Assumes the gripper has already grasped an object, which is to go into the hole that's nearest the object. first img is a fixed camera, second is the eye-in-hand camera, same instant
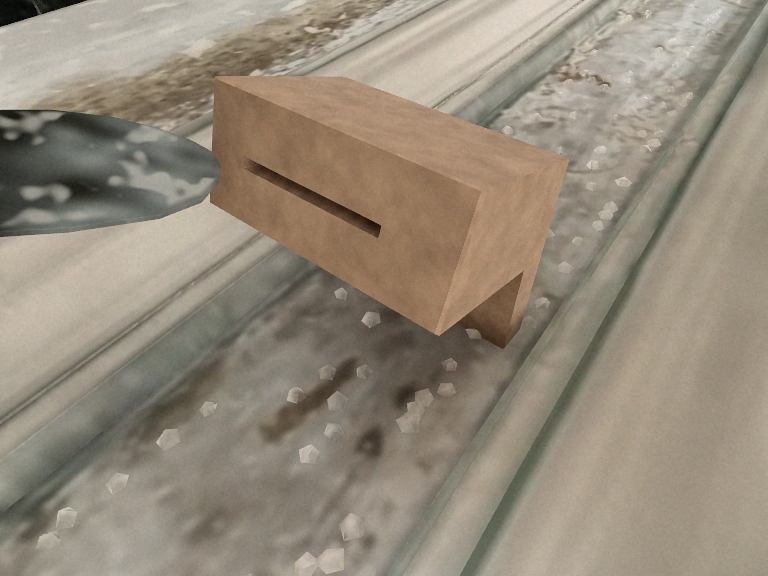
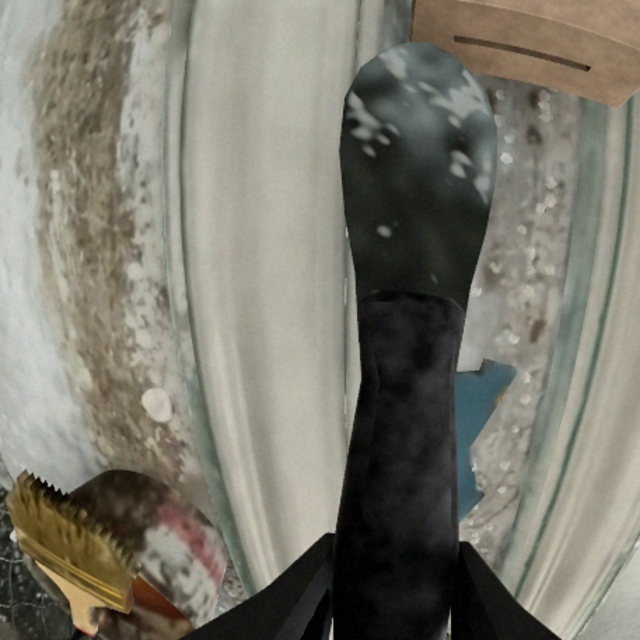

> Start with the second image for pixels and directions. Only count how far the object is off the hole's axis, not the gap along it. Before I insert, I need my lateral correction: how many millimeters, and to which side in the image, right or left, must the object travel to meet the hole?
29 mm, right
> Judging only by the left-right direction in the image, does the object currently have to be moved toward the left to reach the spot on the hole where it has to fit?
No
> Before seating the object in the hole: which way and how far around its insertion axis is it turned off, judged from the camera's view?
clockwise 11°
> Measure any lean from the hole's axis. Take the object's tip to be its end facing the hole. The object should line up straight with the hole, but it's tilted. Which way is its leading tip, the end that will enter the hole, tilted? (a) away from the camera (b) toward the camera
a
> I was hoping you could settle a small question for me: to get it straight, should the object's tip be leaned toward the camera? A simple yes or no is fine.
Yes
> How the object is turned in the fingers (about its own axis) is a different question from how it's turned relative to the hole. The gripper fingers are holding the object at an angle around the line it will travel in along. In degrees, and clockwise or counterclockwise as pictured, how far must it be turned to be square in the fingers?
15 degrees, counterclockwise
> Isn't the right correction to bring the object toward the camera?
No
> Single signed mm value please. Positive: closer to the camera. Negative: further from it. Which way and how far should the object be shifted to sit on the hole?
-6
